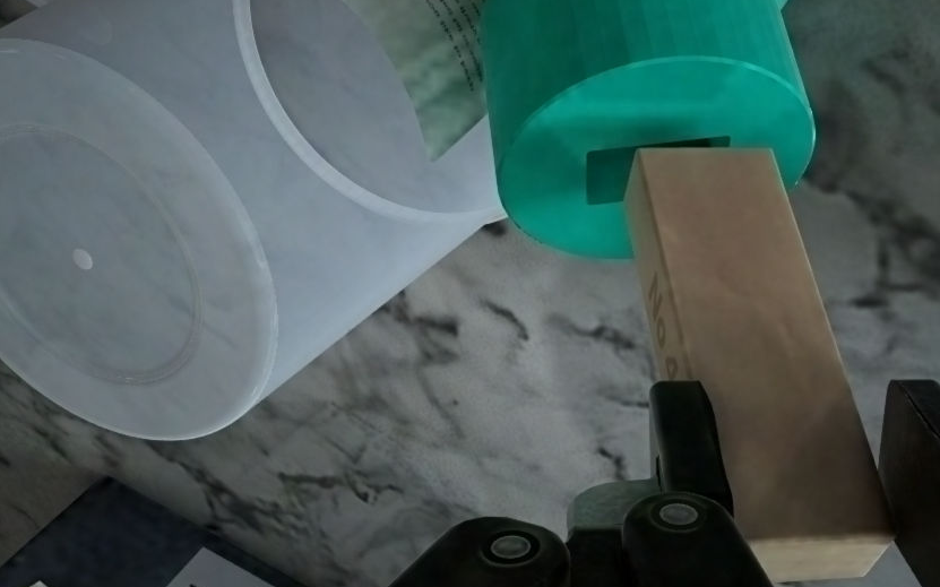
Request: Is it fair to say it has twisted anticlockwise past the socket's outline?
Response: No

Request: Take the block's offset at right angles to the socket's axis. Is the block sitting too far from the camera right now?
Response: No

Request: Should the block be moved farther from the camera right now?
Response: Yes

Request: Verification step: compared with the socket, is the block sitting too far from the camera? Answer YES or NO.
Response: NO

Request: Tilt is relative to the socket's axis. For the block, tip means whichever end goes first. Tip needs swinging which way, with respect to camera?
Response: Toward the camera.

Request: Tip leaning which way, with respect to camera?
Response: Away from the camera.

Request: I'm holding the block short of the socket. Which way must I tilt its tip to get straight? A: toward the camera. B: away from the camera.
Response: A

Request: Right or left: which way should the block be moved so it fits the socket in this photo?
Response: left

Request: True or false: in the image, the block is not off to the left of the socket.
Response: True

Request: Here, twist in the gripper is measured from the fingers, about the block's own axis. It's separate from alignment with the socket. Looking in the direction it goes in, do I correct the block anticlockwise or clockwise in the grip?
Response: anticlockwise

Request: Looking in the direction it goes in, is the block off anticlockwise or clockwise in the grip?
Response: clockwise

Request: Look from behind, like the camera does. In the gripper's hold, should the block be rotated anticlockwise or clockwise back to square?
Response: It should be rotated anticlockwise by 7 degrees.
